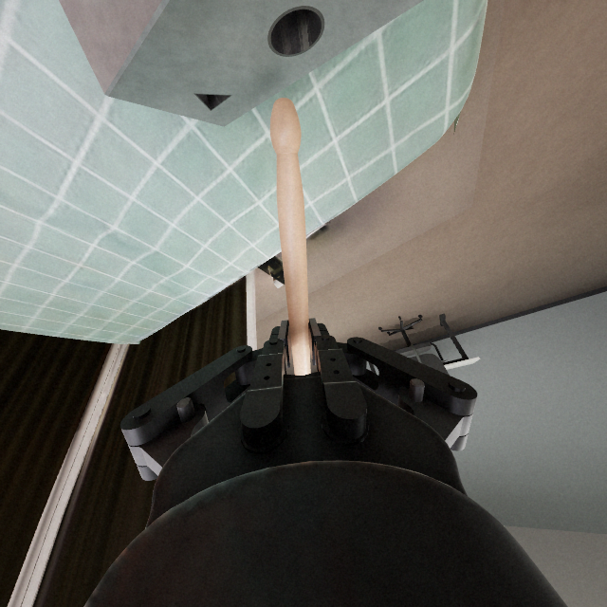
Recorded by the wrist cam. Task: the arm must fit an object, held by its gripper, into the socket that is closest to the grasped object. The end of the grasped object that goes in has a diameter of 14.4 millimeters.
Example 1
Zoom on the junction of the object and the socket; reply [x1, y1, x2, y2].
[120, 0, 450, 330]
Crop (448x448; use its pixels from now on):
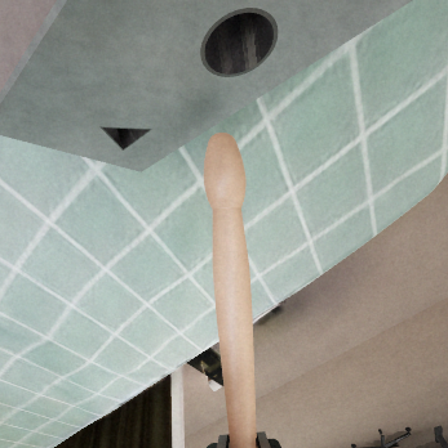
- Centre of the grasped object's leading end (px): (221, 135)
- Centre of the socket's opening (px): (238, 47)
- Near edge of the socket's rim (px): (236, 14)
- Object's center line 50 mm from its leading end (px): (233, 303)
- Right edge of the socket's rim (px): (273, 36)
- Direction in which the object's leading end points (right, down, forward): [-0.04, -0.84, -0.55]
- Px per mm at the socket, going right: 4.1
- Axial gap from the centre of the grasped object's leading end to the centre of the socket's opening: 10 mm
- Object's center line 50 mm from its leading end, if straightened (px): (250, 303)
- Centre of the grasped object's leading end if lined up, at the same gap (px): (246, 102)
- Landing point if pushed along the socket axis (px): (214, 91)

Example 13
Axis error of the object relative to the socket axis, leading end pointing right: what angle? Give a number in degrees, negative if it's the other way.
8.4

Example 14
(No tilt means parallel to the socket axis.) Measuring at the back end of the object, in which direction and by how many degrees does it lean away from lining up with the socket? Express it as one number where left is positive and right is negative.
+8.4°

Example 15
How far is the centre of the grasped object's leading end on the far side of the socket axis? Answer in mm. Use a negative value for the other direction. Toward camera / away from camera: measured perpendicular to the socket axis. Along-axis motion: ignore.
13

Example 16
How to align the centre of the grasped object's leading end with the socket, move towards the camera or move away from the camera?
Towards

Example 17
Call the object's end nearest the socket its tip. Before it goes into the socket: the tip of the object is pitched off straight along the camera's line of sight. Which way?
Toward the lens

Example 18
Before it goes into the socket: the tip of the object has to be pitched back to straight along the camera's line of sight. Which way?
Away from the lens
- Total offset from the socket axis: 16 mm
